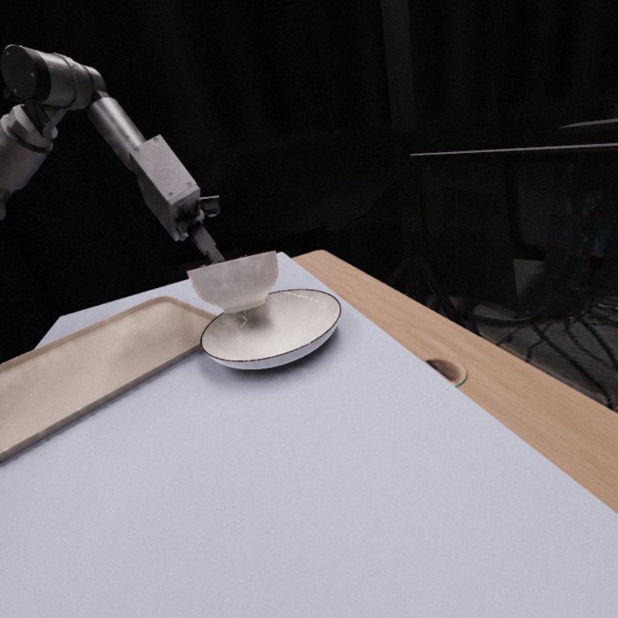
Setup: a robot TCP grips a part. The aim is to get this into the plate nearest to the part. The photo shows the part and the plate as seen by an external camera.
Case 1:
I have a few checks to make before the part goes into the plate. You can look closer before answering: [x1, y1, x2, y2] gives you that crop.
[90, 160, 410, 480]
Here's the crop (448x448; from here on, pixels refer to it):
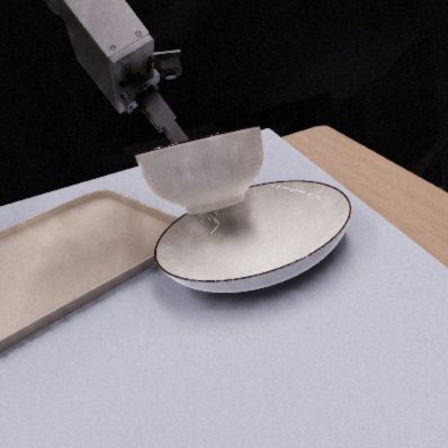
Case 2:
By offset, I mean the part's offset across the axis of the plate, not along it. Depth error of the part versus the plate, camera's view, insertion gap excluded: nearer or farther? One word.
farther
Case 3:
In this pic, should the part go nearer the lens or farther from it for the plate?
Nearer
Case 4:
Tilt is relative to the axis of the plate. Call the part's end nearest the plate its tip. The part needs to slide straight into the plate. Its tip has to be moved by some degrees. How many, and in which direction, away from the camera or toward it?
16 degrees, away from the camera.
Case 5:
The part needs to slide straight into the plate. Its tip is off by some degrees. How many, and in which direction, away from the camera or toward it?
16 degrees, toward the camera.
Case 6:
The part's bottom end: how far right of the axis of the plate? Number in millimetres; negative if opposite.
-28
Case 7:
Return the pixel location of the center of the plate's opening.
[252, 222]
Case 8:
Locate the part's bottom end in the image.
[216, 206]
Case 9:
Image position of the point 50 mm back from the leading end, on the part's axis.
[202, 155]
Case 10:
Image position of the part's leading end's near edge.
[216, 210]
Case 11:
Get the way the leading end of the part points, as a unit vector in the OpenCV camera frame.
[0.23, 0.96, 0.16]
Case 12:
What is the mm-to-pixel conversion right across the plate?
1.1
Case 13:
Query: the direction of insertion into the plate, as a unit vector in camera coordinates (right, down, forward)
[0.20, 0.88, 0.43]
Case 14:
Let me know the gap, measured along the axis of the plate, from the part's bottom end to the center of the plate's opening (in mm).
10 mm
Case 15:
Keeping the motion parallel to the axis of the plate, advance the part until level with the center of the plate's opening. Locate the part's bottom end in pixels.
[219, 215]
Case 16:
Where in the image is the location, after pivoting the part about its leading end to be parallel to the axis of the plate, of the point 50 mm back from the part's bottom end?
[201, 157]
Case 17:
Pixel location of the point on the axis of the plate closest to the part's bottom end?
[249, 212]
